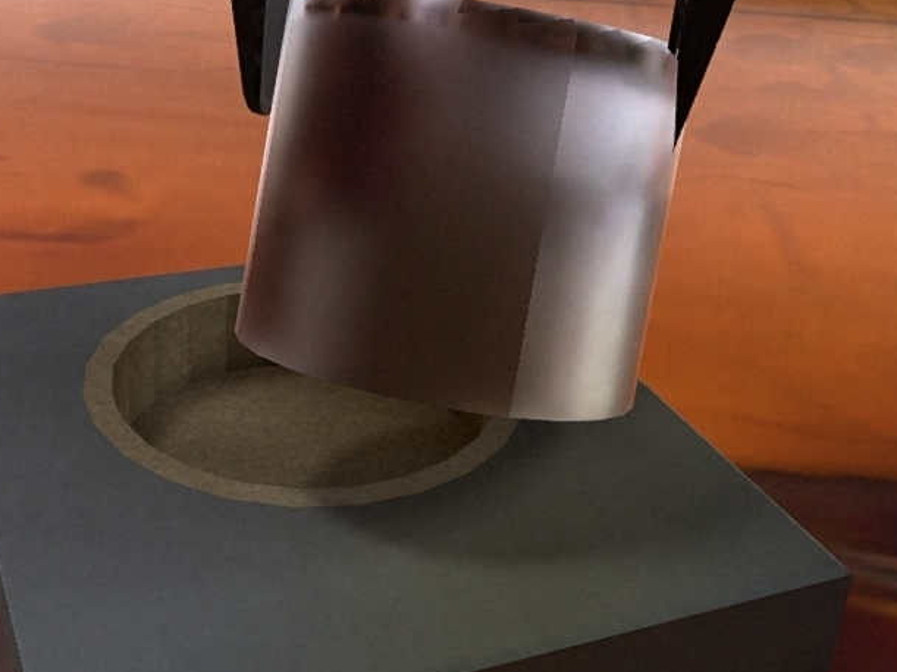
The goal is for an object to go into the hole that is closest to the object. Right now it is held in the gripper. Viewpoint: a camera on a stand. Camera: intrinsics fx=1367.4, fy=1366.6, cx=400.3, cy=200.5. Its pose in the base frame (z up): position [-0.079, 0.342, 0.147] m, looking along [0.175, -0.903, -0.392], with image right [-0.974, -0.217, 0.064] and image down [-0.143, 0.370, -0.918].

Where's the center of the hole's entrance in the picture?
[305, 376]
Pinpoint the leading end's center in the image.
[433, 363]
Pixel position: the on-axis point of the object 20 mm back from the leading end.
[459, 215]
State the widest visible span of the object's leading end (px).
405
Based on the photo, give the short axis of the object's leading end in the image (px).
73
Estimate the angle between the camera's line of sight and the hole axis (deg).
59.4
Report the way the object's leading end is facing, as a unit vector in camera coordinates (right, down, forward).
[-0.18, 0.98, 0.07]
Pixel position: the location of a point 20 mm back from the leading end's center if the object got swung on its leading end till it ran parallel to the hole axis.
[444, 226]
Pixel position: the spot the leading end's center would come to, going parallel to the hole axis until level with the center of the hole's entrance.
[427, 423]
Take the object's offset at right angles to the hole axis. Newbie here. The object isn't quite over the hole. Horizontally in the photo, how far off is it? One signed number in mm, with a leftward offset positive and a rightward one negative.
-17.3 mm
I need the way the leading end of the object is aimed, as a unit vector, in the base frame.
[0.04, 0.34, -0.94]
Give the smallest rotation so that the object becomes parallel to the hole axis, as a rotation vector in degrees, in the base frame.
[-20, 2, 0]
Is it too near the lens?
Yes
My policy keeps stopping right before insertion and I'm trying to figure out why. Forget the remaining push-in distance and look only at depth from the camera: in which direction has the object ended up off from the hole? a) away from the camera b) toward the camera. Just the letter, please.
b
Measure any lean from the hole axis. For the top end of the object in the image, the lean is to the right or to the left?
right
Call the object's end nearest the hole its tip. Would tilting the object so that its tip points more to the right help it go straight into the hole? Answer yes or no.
yes
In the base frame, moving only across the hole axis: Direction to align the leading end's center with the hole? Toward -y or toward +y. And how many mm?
6.7 mm -y
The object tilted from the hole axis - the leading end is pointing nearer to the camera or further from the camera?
Nearer
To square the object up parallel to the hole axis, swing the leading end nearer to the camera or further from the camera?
Further
